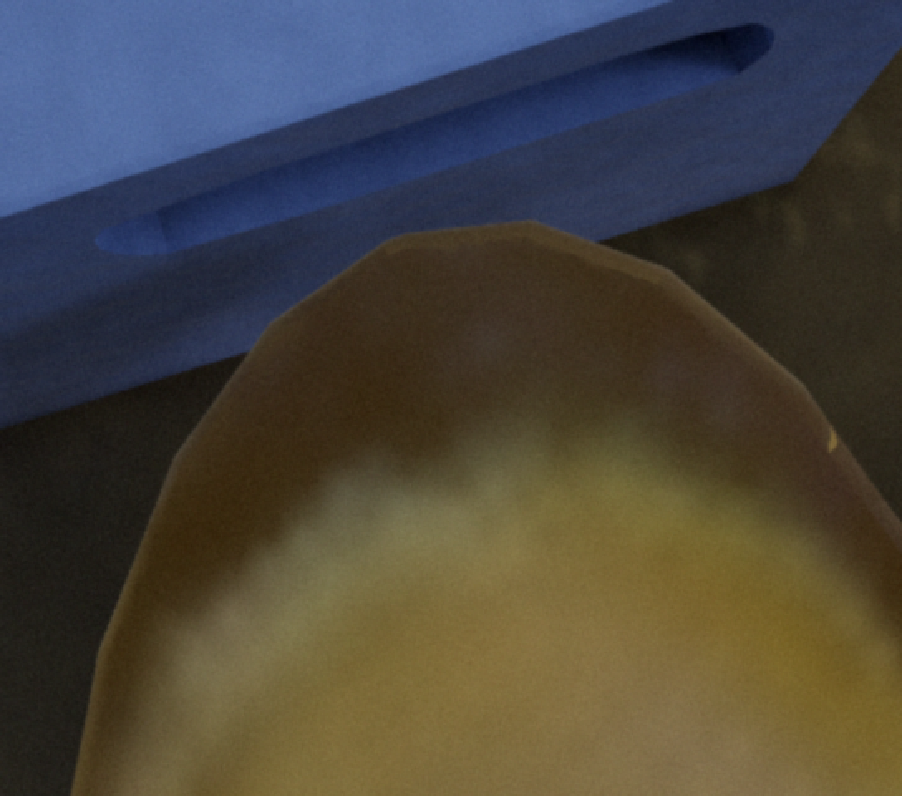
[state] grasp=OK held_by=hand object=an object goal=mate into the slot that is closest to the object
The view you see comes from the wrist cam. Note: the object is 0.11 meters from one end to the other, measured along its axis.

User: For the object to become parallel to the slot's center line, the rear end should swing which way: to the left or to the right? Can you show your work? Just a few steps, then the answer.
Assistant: Leading end at (467, 228)
30 mm back along its center line: (515, 708)
If it were straight, that would be at (608, 690)
The difference has a component of 94.0 px to the left
At about 16.18 px/mm, that's 94.0 / 16.18 = 5.8 mm
Its rear end leans asin(5.8 / 30) = 11° that way, so its leading end points to the right
Final answer: right
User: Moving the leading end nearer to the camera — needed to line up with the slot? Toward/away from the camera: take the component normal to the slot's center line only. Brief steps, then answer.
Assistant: Leading end at (467, 228), slot at (436, 146)
Gap along the axis ≈ 6.1 mm
Pushed straight in, it lands at (438, 134)
Its miss has a component of 10.3 px nearer to the camera
Scale that way ≈ 3.99 px/mm
Offset = 10.3 / 3.99 = 2.6 mm
Final answer: no
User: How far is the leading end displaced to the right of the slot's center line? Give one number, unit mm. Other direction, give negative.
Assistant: 0.4
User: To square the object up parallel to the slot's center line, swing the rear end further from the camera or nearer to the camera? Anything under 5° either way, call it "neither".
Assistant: neither
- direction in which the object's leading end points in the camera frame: [-0.10, -0.99, 0.03]
